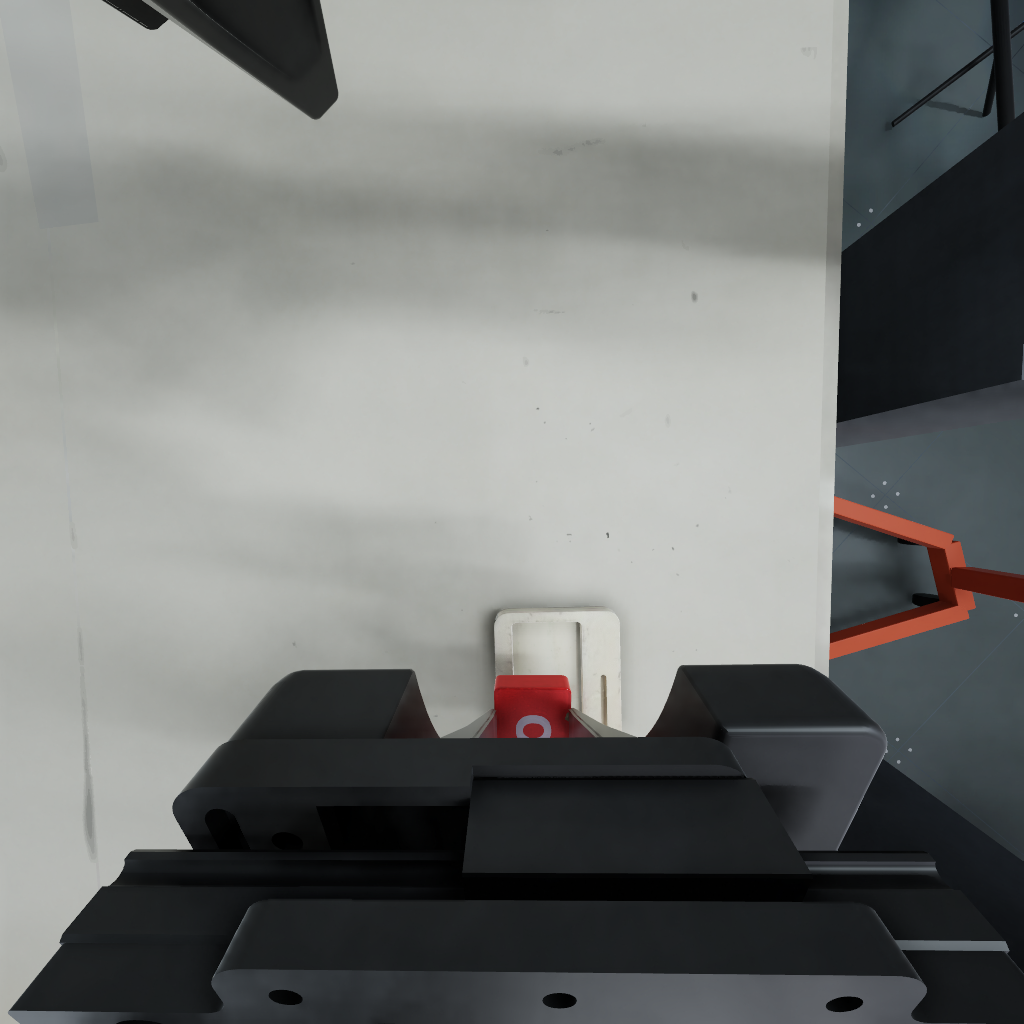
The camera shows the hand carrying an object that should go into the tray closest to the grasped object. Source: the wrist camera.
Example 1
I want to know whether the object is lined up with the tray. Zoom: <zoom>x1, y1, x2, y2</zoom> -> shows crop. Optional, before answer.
<zoom>400, 520, 660, 780</zoom>
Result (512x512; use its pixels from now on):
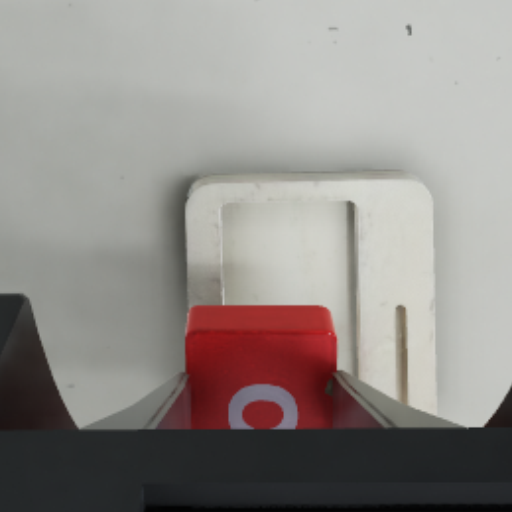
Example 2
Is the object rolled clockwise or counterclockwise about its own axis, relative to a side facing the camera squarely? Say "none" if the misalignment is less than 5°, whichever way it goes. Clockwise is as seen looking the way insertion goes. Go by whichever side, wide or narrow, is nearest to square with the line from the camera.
none
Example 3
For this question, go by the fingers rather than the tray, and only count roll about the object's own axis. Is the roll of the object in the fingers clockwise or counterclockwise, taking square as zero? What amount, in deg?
Clockwise, 1°
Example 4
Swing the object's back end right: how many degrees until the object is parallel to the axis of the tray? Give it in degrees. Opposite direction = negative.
0
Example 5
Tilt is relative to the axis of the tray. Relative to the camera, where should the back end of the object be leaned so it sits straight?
Toward the camera
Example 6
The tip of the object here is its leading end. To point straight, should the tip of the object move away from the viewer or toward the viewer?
away
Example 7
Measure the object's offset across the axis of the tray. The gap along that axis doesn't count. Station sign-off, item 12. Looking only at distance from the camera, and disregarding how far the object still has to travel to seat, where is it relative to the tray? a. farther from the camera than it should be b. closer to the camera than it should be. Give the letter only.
b
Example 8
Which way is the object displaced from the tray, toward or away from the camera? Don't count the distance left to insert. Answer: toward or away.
toward
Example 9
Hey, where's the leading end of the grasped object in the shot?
[260, 372]
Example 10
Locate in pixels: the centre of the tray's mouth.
[291, 337]
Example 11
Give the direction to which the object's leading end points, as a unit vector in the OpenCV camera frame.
[0.02, -0.12, 0.99]
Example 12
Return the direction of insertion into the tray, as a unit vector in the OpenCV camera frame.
[0.03, -0.04, 1.00]
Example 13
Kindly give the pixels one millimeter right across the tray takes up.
4.0
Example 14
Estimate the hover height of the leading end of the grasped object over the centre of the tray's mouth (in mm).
20.5 mm
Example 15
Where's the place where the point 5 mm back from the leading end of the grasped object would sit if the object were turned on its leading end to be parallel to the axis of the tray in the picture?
[260, 386]
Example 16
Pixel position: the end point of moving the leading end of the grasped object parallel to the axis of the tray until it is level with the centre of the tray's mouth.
[258, 322]
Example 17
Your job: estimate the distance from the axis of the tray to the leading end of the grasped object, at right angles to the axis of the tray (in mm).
9.2 mm
